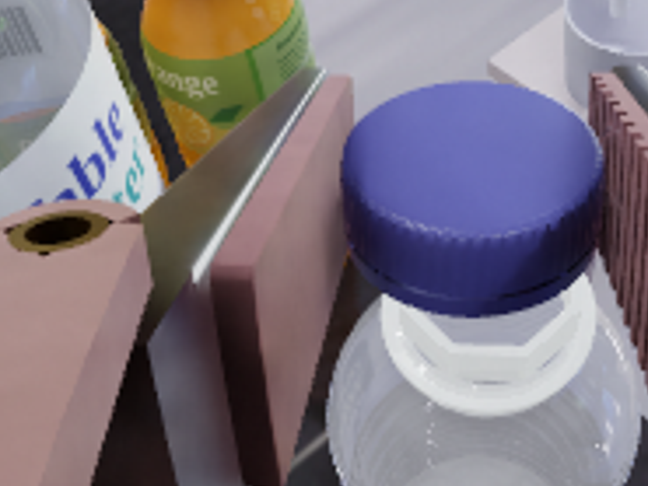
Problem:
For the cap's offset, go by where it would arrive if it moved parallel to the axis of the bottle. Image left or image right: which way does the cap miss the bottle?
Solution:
Image left

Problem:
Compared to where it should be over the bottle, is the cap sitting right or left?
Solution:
left

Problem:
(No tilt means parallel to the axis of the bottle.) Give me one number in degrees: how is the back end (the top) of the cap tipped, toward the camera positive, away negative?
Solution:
-14°
